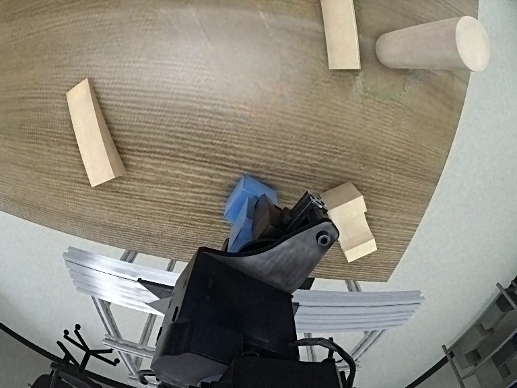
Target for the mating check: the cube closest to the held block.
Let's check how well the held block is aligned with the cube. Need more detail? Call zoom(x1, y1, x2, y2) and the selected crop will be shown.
zoom(170, 130, 290, 250)
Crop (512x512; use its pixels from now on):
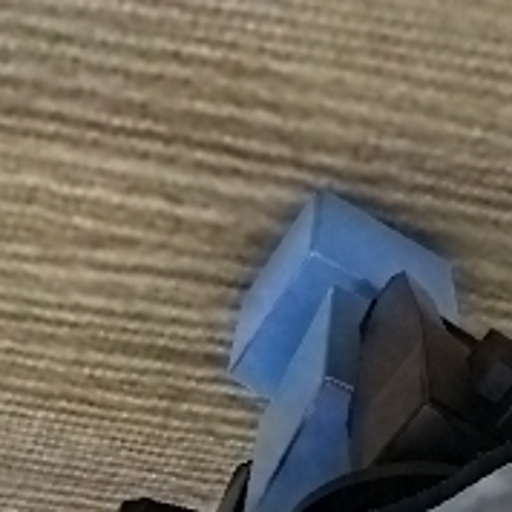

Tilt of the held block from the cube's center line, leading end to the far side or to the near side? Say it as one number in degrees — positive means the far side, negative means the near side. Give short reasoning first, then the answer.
If it were straight, the held block would be seen about 33° from end-on
It's seen about 31° from end-on
Its rear end leans 33 - 31 = 2° to the near side, so its leading end points to the far side
Final answer: 2

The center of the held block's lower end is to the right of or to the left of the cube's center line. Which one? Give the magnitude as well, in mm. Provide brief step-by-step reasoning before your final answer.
Leading end at (373, 391), cube at (342, 357)
Gap along the axis ≈ 10.7 mm
Pushed straight on, it lands at (373, 358)
Its miss has a component of 30.7 px right
Scale that way ≈ 5.83 px/mm
Offset = 30.7 / 5.83 = 5.3 mm
Final answer: 5.3 mm right

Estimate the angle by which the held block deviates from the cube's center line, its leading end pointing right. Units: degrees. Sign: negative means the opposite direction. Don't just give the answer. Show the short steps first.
Leading end at (373, 391)
10 mm back along its center line: (373, 425)
If it were straight, that would be at (374, 426)
The difference has a component of 0.6 px left
At about 6.47 px/mm, that's 0.6 / 6.47 = 0.1 mm
Its rear end leans asin(0.1 / 10) = 1° that way, so its leading end points right
Final answer: 1

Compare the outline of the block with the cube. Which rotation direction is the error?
Counterclockwise

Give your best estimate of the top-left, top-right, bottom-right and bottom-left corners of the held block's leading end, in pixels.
(332, 281), (497, 355), (410, 490), (255, 425)

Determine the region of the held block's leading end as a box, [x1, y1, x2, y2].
[255, 281, 497, 490]

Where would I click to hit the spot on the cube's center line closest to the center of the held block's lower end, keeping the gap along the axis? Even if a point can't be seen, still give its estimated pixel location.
(341, 390)

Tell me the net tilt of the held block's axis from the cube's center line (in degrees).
2
